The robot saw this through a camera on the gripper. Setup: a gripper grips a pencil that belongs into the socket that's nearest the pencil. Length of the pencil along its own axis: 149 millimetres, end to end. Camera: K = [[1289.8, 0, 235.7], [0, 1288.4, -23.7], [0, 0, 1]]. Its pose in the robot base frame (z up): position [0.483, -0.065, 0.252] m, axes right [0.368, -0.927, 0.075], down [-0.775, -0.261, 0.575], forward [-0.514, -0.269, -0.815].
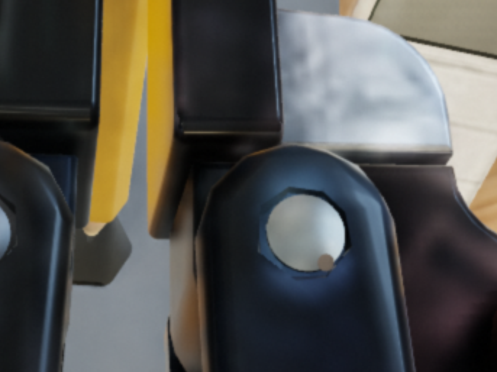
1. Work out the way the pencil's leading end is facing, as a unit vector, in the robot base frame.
[-0.93, -0.25, -0.27]
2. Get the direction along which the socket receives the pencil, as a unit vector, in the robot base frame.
[-0.91, -0.25, -0.34]
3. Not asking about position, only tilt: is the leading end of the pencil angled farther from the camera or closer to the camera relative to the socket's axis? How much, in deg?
closer, 4°
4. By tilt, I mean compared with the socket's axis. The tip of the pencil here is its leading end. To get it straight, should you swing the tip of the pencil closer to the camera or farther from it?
farther
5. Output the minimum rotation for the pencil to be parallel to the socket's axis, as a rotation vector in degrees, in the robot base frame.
[1, -4, 0]
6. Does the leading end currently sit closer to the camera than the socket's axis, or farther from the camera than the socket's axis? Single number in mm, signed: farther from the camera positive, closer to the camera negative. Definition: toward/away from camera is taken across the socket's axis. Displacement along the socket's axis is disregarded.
-2.9
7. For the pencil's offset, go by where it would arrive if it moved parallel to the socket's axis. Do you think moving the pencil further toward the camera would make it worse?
Yes
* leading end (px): (90, 241)
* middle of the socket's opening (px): (88, 246)
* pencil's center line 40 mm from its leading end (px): (107, 61)
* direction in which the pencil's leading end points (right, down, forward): [-0.13, 0.63, 0.77]
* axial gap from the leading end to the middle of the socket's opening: 8.6 mm
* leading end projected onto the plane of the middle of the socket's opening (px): (87, 266)
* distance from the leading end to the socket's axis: 2.9 mm
